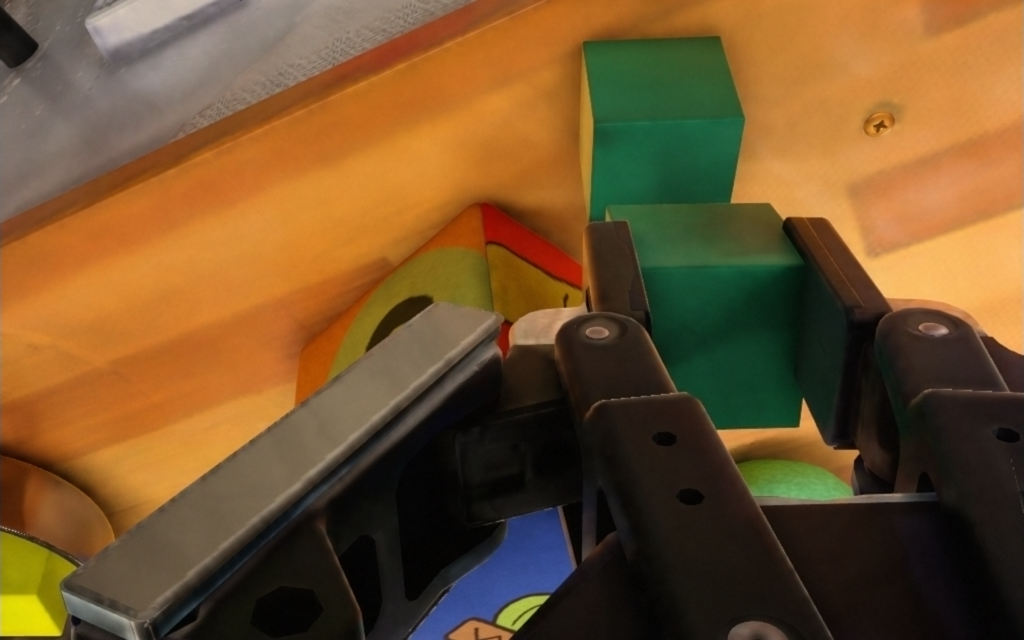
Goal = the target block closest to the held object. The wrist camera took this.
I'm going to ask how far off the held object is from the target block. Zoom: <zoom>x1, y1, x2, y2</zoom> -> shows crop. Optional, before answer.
<zoom>400, 0, 940, 540</zoom>
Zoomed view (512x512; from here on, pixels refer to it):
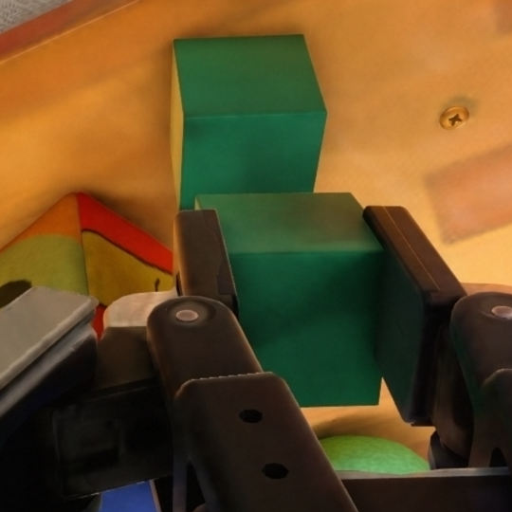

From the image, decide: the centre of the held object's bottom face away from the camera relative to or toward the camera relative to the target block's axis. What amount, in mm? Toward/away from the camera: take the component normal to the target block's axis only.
0 mm

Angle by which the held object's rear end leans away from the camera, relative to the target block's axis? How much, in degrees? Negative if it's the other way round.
-21

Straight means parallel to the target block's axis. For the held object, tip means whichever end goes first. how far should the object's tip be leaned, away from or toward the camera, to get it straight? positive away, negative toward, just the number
-21°
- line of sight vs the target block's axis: 41 degrees
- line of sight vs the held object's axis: 26 degrees

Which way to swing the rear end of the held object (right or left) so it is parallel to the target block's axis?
left
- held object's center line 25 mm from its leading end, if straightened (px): (289, 366)
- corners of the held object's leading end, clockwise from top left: (195, 194), (351, 191), (337, 330), (190, 333)
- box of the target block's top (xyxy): [178, 111, 329, 224]
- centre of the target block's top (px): (249, 171)
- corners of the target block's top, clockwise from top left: (182, 117), (329, 111), (310, 219), (178, 224)
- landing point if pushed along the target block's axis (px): (249, 170)

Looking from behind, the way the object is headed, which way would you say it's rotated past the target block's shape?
Clockwise.

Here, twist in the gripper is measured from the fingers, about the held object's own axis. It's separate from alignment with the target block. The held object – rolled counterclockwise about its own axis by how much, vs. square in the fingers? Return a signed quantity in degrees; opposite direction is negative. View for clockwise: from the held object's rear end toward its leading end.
-1
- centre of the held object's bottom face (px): (268, 264)
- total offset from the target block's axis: 0 mm
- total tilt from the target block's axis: 22 degrees
